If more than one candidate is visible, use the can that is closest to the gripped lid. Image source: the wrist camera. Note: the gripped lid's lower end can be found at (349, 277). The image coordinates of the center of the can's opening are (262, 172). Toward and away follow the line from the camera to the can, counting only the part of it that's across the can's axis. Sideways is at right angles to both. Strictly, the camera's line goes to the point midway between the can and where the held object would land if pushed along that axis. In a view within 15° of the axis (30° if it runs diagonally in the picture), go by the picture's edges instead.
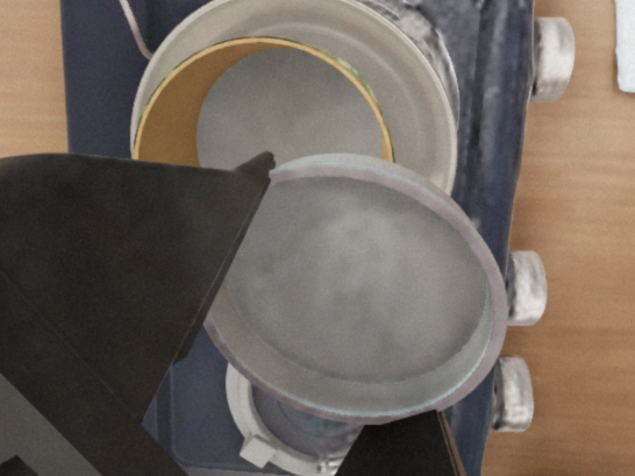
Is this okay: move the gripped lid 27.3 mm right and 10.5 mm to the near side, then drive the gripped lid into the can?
Not yet. That move goes the wrong way. Tilt the gripped lid's rear end 3° right and 17° to the near side, pivoting on its leading end. Shift the gripped lid 27.3 mm left and 10.5 mm to the near side. Then push it straight in.
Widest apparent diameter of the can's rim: 255 px
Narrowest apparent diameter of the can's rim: 244 px
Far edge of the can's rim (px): (220, 283)
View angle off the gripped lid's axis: 37°
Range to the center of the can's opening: 13.4 cm
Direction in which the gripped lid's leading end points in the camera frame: [0.21, -0.43, 0.88]
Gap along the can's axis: 15.0 mm
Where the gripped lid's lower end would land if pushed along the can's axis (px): (351, 254)
